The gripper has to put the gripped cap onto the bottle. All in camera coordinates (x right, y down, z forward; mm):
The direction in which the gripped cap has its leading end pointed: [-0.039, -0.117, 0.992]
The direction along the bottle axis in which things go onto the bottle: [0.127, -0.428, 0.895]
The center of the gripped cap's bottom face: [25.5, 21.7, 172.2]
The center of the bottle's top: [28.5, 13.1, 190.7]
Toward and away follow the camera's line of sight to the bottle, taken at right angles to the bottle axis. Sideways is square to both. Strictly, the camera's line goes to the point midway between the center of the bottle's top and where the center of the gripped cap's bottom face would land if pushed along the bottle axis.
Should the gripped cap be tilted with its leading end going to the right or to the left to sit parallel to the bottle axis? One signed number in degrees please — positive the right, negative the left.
10
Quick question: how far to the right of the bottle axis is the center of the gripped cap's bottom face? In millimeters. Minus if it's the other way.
-0.4
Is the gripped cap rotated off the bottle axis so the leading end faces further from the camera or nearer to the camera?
further
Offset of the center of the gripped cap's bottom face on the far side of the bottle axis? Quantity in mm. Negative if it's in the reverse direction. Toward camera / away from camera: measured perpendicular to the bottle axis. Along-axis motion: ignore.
-0.3
